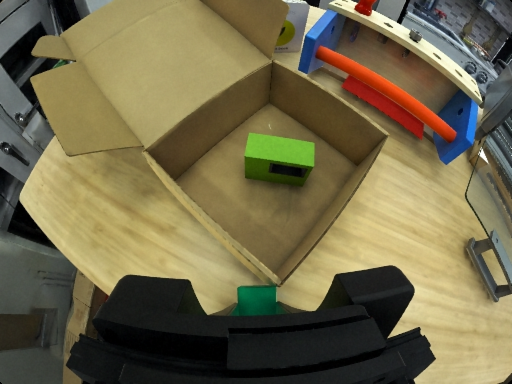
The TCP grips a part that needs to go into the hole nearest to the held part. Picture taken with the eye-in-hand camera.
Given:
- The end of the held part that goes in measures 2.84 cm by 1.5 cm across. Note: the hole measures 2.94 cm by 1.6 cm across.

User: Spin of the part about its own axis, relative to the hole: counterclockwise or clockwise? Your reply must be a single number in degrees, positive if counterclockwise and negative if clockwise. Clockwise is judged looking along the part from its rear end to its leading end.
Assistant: +9

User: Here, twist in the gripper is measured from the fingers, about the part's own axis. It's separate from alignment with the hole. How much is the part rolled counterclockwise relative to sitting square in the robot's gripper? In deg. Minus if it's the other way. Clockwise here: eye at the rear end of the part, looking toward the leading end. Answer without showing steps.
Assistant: +8

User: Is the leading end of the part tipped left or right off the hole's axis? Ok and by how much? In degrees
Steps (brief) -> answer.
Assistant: Leading end at x=257, y=286
20 mm back along its center line: x=258, y=311
If it were straight, that would be at x=253, y=311
The difference has a component of 4.3 px right
At about 1.32 px/mm, that's 4.3 / 1.32 = 3.3 mm
Its rear end leans asin(3.3 / 20) = 9° that way, so its leading end points left
Answer: 9° left

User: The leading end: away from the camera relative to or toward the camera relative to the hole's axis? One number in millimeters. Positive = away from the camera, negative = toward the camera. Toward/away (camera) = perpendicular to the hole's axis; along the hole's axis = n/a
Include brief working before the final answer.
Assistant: Leading end at x=257, y=286, hole at x=287, y=170
Gap along the axis ≈ 104.8 mm
Pushed straight in, it lands at x=273, y=165
Its miss has a component of 4.1 px toward the camera
Scale that way ≈ 0.53 px/mm
Offset = 4.1 / 0.53 = 7.7 mm
Answer: -7.7

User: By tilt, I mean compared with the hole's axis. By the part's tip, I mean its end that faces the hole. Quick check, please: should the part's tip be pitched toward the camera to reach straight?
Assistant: No

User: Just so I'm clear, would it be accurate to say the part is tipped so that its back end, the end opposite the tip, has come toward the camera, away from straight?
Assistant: No

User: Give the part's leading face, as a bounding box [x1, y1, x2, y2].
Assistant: [237, 284, 276, 287]

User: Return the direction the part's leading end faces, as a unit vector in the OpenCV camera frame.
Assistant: [-0.03, -0.95, 0.32]

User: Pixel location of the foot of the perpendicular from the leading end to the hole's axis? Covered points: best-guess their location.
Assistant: x=274, y=288
